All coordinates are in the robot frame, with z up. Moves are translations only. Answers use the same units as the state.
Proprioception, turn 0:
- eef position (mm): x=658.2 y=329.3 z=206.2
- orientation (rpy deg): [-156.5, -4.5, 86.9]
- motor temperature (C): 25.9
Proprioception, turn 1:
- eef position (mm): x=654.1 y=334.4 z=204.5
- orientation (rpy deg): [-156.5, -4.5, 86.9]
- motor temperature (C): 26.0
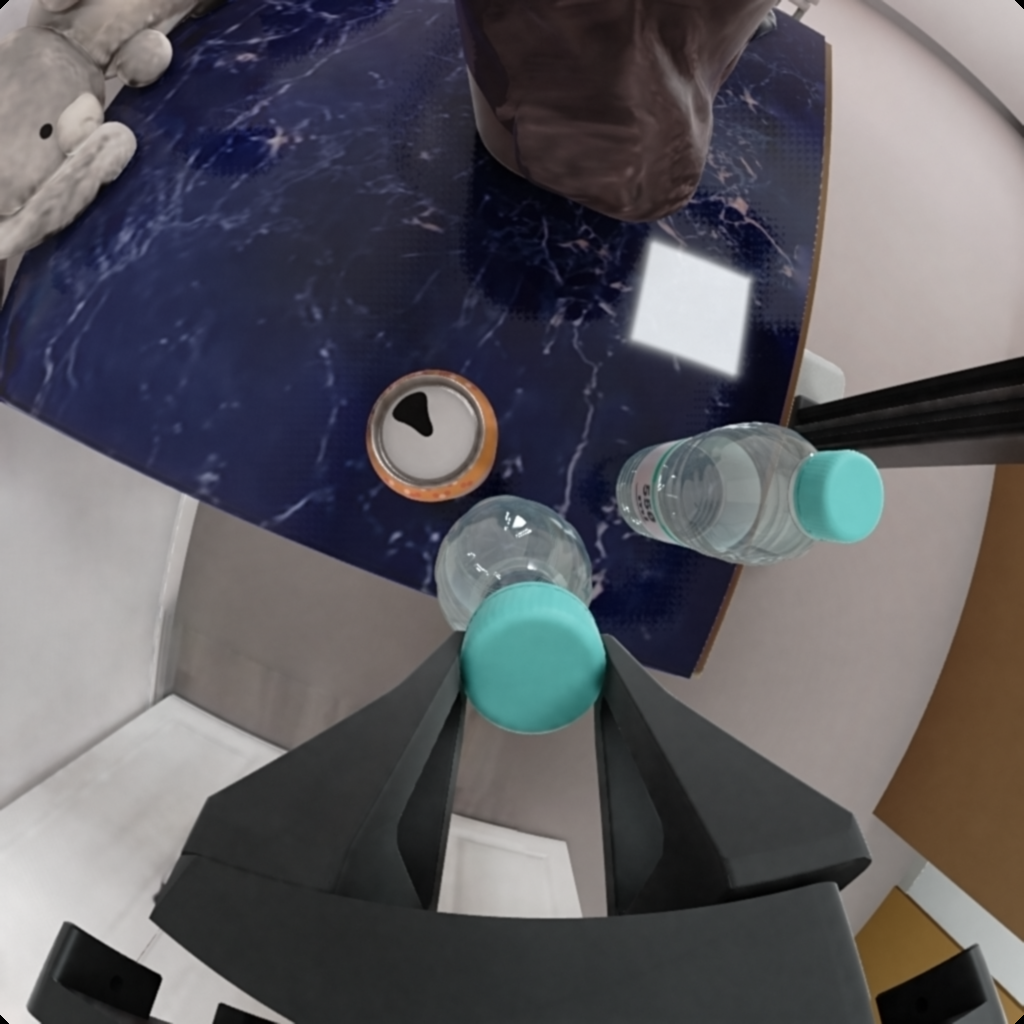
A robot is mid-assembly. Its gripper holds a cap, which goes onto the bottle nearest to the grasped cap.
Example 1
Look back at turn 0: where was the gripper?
x=658.2 y=329.3 z=206.2
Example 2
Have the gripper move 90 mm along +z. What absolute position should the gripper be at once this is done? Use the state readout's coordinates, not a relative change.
x=654.1 y=334.4 z=294.5
